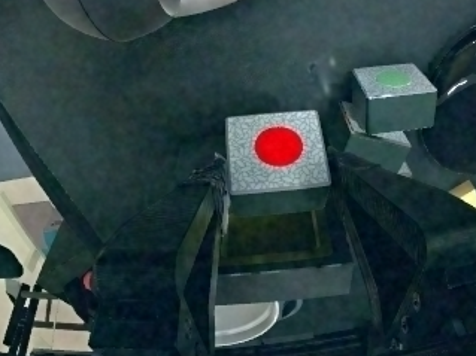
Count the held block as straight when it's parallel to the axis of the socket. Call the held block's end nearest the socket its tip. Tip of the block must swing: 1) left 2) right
2
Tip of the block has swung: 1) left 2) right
1
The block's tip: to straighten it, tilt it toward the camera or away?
Toward, by 18.9°.
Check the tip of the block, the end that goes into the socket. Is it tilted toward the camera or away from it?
Away from it
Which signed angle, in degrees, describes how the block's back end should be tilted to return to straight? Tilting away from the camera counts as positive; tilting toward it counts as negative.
+18.9°
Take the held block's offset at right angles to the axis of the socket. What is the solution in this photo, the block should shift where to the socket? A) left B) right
A
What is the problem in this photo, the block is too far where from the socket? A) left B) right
B
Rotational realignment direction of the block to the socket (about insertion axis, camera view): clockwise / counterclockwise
clockwise
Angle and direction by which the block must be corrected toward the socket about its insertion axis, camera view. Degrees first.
2.1° clockwise
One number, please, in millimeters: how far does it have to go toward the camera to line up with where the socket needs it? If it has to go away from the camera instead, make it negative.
+11 mm
